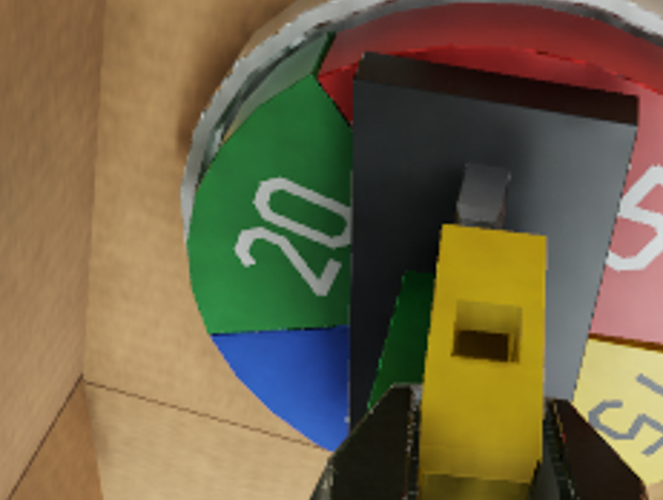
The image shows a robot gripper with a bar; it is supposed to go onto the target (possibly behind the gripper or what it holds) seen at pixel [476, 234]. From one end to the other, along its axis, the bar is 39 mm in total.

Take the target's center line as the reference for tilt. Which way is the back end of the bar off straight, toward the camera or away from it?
Away from the camera, by 4°.
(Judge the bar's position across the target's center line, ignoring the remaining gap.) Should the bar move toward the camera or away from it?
toward
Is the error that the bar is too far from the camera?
Yes
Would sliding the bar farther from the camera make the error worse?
Yes
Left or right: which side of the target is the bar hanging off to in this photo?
right
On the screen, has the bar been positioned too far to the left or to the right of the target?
It has been positioned too far to the right.
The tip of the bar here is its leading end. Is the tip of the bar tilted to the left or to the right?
The tip is tilted to the left.
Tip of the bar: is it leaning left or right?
Left.
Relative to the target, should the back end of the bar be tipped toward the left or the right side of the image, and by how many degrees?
Toward the left side, 4 degrees
